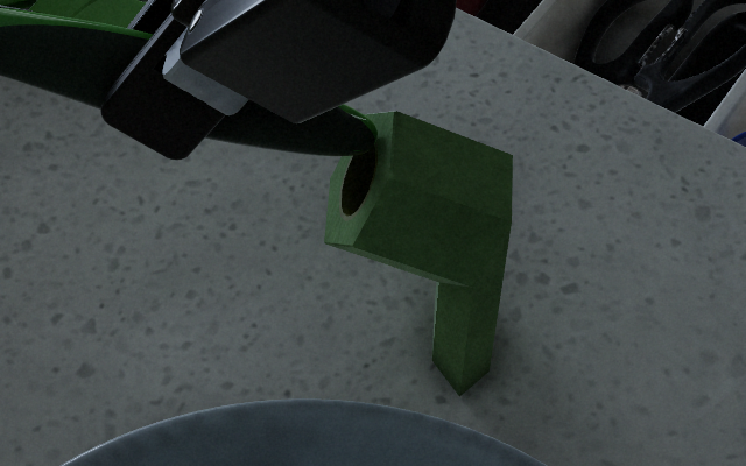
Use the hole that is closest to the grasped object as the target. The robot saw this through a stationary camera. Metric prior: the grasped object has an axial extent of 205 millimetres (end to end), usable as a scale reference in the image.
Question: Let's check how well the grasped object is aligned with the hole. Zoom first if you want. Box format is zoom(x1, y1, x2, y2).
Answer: zoom(150, 30, 440, 320)
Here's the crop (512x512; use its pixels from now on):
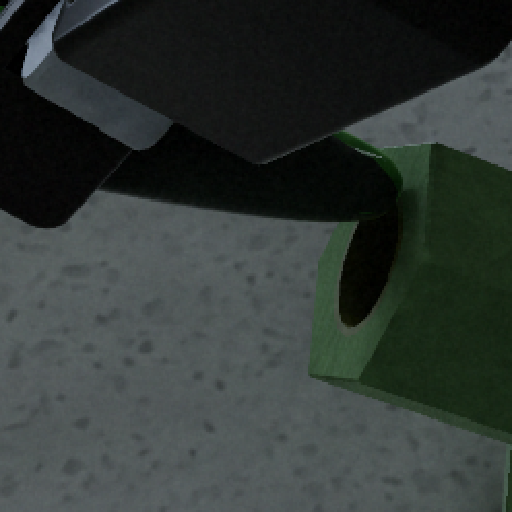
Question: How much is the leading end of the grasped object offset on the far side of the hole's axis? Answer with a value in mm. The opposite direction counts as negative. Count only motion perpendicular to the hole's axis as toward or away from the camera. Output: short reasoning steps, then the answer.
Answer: Leading end at [400, 192], hole at [368, 261]
Gap along the axis ≈ 0.5 mm
Pushed straight in, it lands at [404, 194]
Its miss has a component of 11.2 px nearer to the camera
Scale that way ≈ 2.64 px/mm
Offset = 11.2 / 2.64 = 4.2 mm
=> -4.2
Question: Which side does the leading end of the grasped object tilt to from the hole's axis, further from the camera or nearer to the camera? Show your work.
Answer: If it were straight, the grasped object would be seen about 69° from end-on
It's seen about 75° from end-on
Its back end leans 75 - 69 = 6° further from the camera, so its leading end points nearer to the camera
=> Nearer
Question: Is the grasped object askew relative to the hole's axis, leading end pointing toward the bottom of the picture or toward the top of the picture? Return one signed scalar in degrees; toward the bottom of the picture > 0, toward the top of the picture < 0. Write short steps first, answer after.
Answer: Leading end at [400, 192]
20 mm back along its center line: [258, 155]
If it were straight, that would be at [266, 143]
The difference has a component of 14.5 px toward the bottom of the picture
At about 7.65 px/mm, that's 14.5 / 7.65 = 1.9 mm
Its back end leans asin(1.9 / 20) = 5° that way, so its leading end points toward the top of the picture
=> -5
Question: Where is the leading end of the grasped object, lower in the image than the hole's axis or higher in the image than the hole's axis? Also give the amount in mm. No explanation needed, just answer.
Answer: 10.1 mm higher
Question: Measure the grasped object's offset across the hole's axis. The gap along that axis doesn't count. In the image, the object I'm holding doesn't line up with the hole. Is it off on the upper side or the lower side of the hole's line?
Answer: upper
